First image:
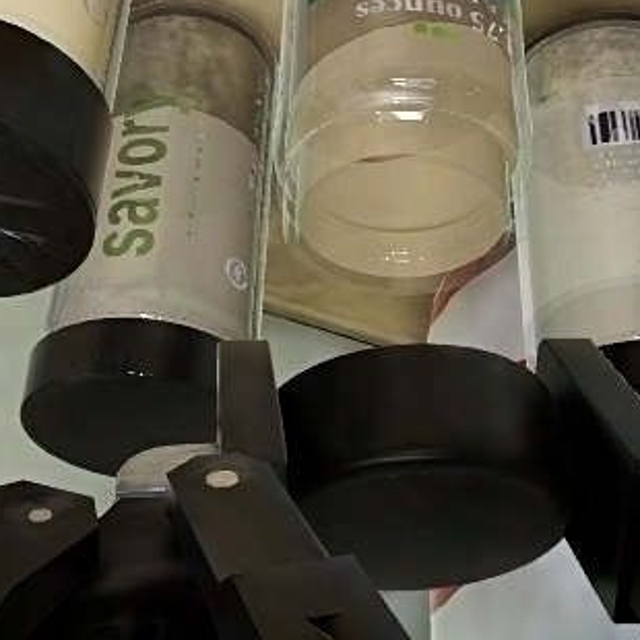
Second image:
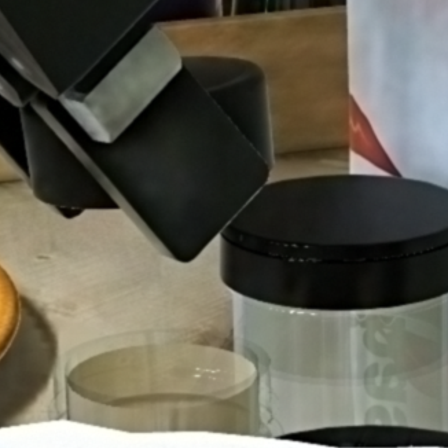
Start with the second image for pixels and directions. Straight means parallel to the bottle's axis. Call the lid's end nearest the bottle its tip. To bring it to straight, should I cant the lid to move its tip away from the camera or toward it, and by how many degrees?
Tip away from the camera, 3.0°

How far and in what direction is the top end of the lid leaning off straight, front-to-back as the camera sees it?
3.0° away from the camera

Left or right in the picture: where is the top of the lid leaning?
Left

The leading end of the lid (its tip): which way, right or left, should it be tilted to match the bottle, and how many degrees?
Left, 4.9°
